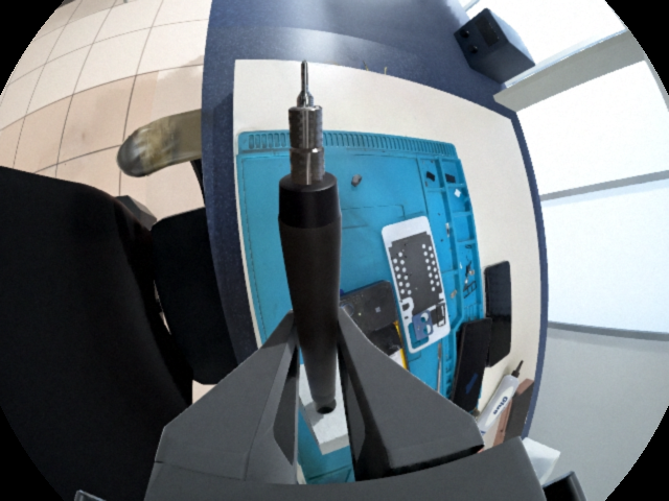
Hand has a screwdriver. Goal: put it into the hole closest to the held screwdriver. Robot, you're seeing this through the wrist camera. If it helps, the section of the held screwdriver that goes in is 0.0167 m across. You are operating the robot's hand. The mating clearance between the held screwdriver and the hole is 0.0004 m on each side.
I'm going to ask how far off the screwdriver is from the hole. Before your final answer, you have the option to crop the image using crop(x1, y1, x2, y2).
crop(280, 320, 390, 430)
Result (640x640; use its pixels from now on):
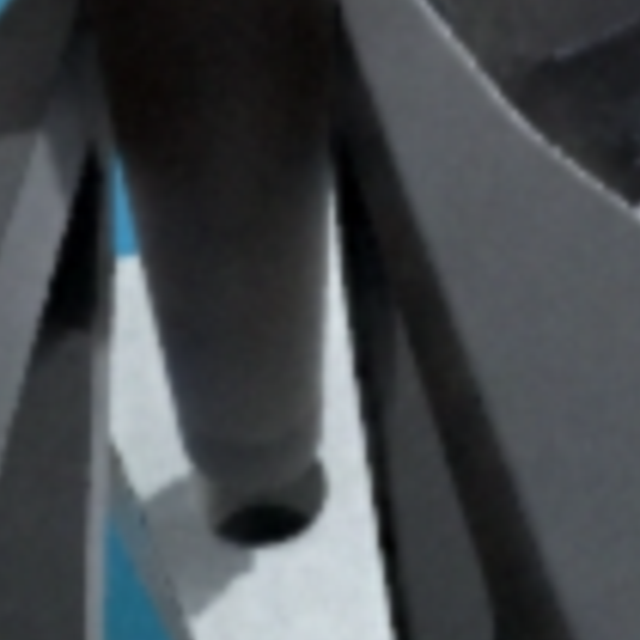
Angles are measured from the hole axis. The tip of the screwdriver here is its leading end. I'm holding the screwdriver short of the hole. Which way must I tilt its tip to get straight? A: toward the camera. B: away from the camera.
A
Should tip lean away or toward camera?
toward
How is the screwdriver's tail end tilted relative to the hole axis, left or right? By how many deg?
0°
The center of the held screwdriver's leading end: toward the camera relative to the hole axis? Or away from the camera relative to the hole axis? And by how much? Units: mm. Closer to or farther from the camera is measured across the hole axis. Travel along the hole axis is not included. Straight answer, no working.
Toward, 0.4 mm
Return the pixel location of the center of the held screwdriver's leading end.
(251,431)
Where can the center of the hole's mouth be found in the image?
(258,486)
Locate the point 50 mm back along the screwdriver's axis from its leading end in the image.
(234,246)
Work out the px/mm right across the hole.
7.9
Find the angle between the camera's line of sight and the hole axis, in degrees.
22°
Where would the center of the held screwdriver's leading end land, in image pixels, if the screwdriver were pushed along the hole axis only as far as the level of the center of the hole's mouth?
(258,489)
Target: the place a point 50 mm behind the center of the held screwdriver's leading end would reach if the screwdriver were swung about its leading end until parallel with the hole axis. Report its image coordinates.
(227,212)
